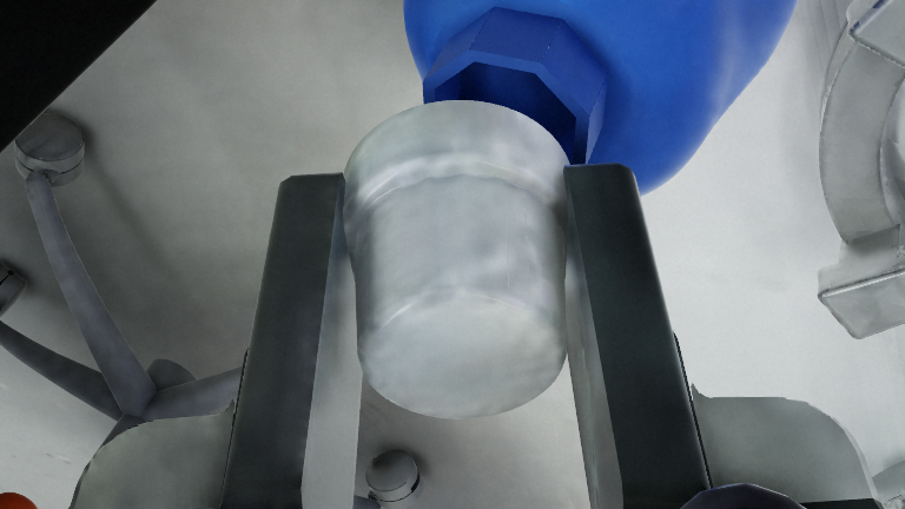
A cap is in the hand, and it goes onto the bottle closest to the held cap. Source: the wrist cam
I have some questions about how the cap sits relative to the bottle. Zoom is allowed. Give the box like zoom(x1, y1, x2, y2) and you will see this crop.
zoom(260, 0, 730, 470)
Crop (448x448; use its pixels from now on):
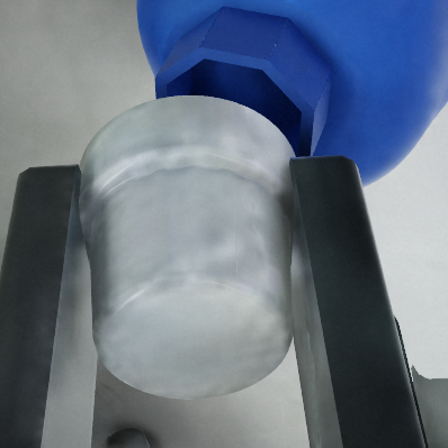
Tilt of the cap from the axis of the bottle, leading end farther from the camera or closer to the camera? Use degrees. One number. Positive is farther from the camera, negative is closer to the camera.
+8
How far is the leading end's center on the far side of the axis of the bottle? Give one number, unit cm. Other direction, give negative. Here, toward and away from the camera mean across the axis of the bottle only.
+0.54
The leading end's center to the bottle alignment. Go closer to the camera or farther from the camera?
Closer
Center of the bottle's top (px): [231, 120]
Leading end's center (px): [188, 180]
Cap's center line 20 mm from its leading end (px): [193, 318]
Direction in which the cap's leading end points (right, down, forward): [-0.02, -0.73, 0.69]
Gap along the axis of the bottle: 0.63 cm
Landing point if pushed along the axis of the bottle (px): [206, 146]
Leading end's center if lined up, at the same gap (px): [213, 155]
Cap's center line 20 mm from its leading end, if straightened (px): [118, 310]
